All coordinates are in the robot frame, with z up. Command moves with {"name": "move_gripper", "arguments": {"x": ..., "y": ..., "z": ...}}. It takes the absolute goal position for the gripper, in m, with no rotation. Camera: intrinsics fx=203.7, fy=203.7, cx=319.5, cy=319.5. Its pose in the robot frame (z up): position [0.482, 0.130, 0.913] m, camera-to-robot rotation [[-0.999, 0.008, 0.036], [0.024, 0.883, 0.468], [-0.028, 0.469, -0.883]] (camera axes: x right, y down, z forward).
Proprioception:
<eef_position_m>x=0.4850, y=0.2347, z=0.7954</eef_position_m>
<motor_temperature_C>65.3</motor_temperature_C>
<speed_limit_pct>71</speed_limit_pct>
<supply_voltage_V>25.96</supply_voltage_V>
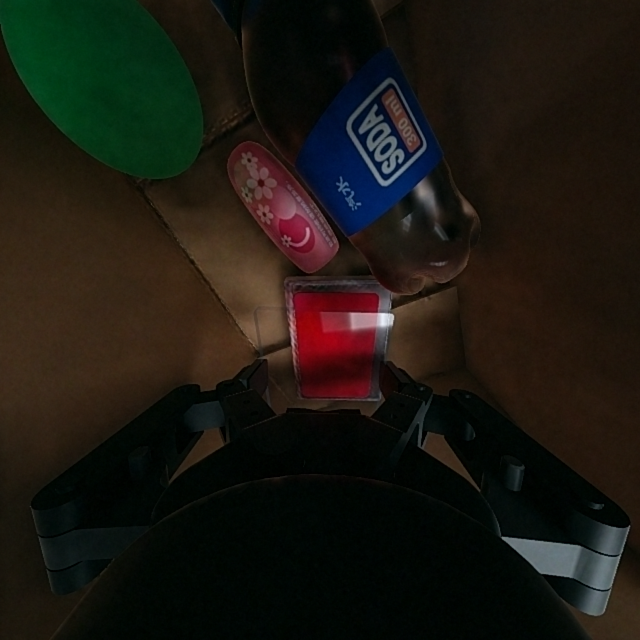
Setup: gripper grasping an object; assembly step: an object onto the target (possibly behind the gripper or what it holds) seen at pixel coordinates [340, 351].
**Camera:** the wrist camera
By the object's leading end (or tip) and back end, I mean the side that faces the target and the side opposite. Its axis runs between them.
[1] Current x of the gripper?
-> 0.4850 m
